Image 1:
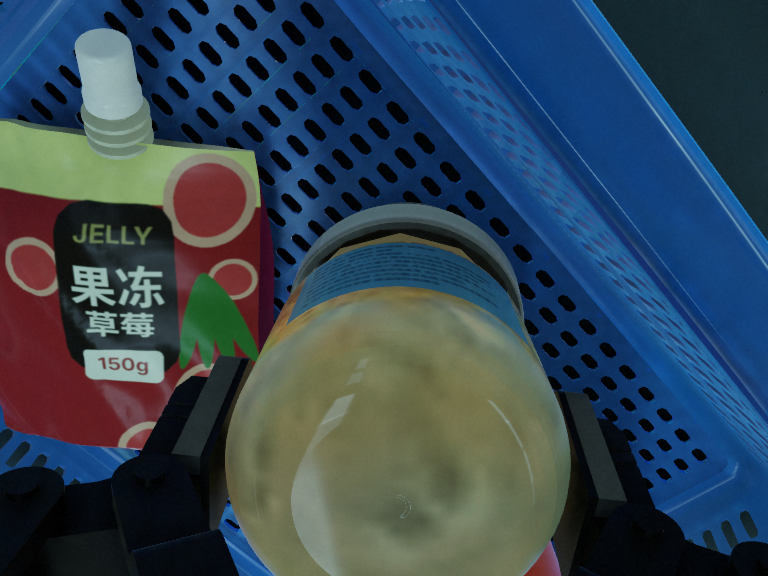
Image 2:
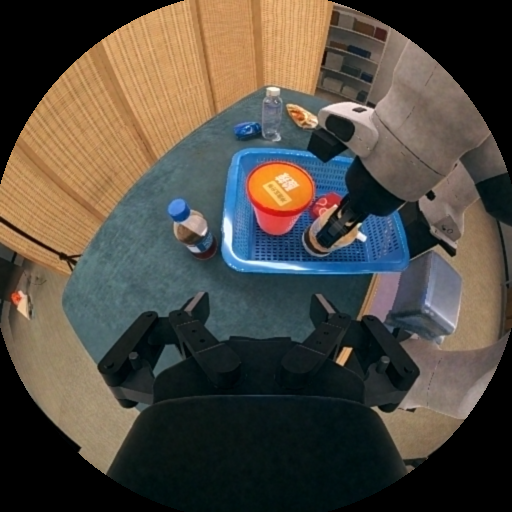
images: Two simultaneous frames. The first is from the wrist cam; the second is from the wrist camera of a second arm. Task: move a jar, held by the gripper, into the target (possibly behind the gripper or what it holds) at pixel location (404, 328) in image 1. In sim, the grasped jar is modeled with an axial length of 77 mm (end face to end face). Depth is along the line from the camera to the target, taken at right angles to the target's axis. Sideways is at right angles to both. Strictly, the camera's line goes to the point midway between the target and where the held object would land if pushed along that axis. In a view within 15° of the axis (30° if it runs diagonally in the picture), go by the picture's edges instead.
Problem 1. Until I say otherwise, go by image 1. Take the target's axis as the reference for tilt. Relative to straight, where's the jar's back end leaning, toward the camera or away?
It's leaning toward the camera.
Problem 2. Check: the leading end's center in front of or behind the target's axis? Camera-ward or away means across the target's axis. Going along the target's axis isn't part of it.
In front
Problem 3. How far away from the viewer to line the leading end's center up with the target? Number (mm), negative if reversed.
3
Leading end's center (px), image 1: (400, 345)
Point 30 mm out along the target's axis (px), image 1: (400, 390)
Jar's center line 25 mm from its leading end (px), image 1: (399, 383)
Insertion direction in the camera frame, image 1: [0.06, -0.48, 0.88]
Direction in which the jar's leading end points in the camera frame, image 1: [0.03, -0.30, 0.95]
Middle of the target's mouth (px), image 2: (319, 238)
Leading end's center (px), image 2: (323, 236)
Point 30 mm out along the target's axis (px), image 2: (324, 231)
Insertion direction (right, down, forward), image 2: [0.02, 0.33, 0.94]
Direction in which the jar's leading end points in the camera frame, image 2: [-0.11, 0.18, 0.98]
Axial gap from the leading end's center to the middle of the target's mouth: 14 mm
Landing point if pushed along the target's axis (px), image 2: (321, 239)
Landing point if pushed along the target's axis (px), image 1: (401, 318)
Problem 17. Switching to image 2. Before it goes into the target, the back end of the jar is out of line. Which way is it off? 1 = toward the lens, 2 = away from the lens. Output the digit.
1
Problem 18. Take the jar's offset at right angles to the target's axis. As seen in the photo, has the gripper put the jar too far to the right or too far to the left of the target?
It has put it too far to the right.
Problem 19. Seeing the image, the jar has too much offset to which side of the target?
The right
